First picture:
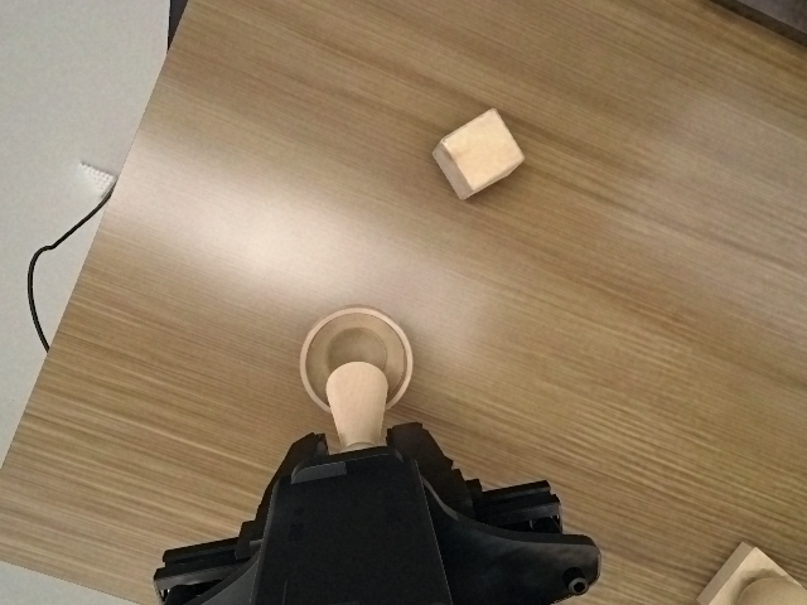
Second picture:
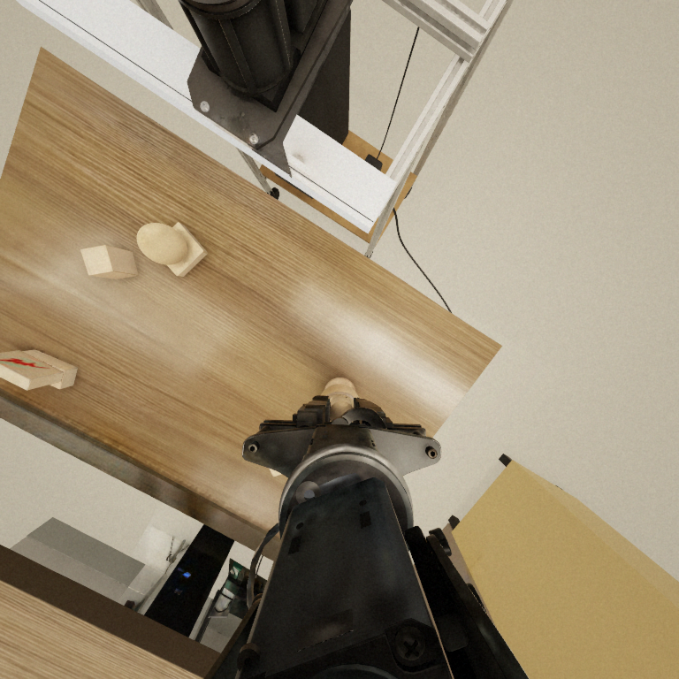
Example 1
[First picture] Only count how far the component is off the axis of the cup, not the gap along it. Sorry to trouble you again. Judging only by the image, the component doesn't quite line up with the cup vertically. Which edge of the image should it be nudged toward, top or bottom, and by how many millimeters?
Top, 8.9 mm

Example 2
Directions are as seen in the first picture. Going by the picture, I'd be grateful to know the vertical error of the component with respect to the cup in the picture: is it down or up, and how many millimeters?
Down, 8.9 mm

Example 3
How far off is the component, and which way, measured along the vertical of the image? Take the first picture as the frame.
8.9 mm toward the bottom

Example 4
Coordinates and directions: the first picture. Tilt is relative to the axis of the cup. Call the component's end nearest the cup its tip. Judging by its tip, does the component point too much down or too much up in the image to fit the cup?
up
